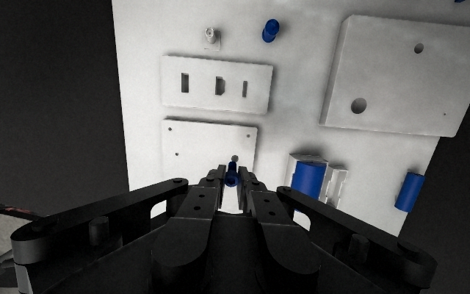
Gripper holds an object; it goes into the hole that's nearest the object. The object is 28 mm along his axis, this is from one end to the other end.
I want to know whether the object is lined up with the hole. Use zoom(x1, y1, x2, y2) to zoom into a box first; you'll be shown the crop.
zoom(190, 110, 290, 210)
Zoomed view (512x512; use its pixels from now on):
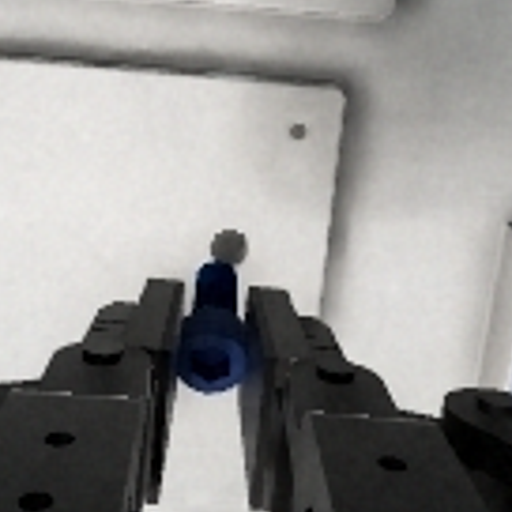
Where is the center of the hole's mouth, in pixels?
(229, 248)
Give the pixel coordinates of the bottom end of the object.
(216, 276)
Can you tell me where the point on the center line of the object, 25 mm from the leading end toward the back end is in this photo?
(211, 353)
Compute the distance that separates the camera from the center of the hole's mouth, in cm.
18.0 cm
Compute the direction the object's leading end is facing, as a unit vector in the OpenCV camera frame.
[0.02, -0.42, 0.91]
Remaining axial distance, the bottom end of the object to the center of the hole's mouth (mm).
Hard to tell from this far: roughly 17 to 36 mm. A closer look would settle it.
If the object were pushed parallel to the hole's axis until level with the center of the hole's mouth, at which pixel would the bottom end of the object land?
(218, 237)
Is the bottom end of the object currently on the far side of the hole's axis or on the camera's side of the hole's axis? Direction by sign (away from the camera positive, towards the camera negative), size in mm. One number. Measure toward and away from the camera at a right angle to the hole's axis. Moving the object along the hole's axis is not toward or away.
-2.7
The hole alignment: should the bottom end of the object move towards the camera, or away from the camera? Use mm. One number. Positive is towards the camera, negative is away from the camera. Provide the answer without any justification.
-2.7
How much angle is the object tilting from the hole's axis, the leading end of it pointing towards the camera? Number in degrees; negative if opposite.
11
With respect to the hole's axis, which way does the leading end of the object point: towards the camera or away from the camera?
Towards
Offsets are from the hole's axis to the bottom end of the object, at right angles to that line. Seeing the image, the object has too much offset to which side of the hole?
The left
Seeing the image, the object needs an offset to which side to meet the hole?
The right
